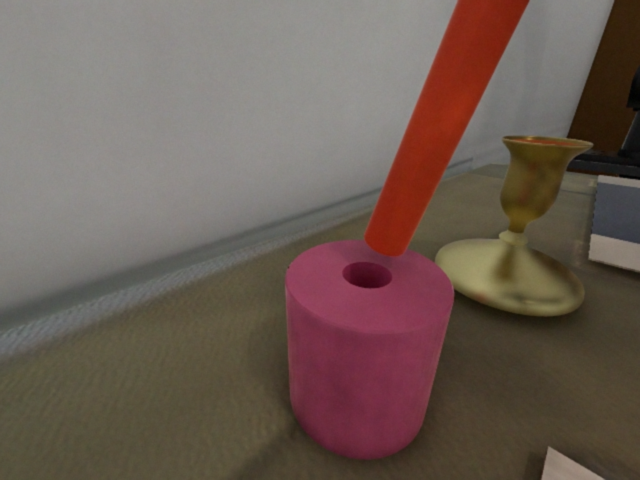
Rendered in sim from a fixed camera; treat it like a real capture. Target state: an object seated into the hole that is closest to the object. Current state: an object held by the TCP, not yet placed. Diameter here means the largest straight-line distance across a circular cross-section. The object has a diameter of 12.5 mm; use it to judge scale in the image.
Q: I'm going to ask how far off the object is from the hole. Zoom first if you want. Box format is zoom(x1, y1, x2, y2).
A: zoom(290, 80, 550, 340)
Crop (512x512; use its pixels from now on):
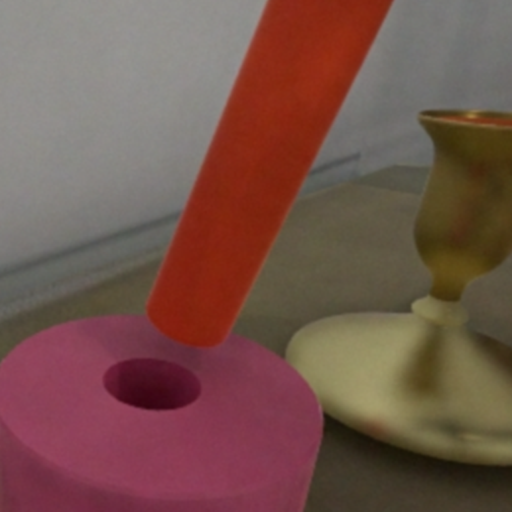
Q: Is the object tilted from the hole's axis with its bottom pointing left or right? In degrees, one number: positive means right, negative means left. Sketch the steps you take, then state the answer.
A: Bottom at (183, 324)
30 mm back along its center line: (273, 123)
If it were straight, that would be at (208, 109)
The difference has a component of 64.4 px right
At about 8.43 px/mm, that's 64.4 / 8.43 = 7.6 mm
Its upper end leans asin(7.6 / 30) = 15° that way, so its bottom points left
=> -15
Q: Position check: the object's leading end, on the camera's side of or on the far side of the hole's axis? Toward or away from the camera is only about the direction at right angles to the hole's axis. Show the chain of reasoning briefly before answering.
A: Bottom at (183, 324), hole at (151, 382)
Gap along the axis ≈ 6.9 mm
Pushed straight in, it lands at (179, 365)
Its miss has a component of 20.2 px away from the camera
Scale that way ≈ 3.43 px/mm
Offset = 20.2 / 3.43 = 5.9 mm
=> far side
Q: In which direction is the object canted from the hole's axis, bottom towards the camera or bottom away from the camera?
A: away
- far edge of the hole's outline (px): (155, 358)
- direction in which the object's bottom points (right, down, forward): [-0.25, 0.81, 0.53]
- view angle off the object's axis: 62°
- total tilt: 15°
